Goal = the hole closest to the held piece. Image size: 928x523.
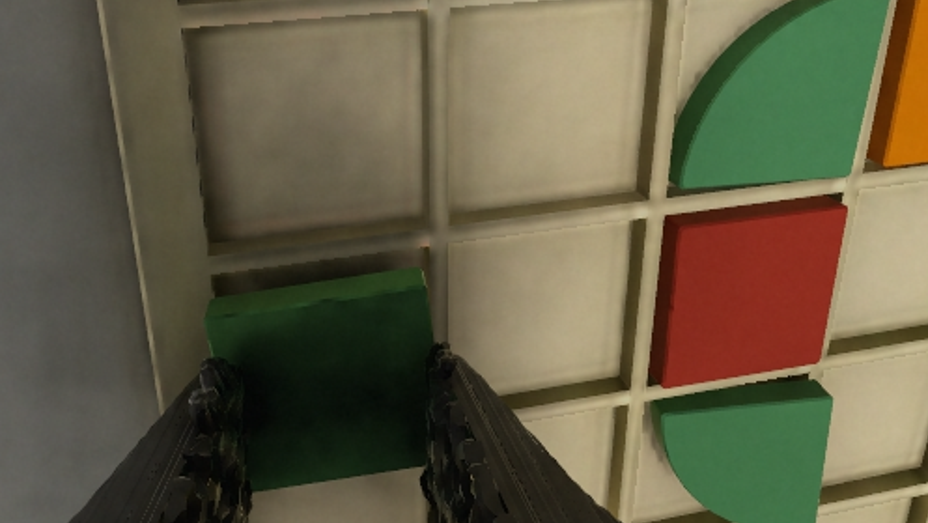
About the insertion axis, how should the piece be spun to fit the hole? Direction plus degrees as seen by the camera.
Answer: CW 6.1°

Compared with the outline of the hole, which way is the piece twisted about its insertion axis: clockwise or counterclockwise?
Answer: It's twisted counterclockwise.

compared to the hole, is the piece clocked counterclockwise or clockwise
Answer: counterclockwise

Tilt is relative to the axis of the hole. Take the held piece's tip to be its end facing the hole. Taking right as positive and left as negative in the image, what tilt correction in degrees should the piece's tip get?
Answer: -8.2°

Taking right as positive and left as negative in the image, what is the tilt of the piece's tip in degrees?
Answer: 8.2°

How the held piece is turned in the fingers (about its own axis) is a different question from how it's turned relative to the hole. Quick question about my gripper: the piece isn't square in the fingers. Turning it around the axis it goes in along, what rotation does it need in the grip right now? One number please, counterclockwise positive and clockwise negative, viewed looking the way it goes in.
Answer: -8.0°

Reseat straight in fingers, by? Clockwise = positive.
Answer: +8.0°
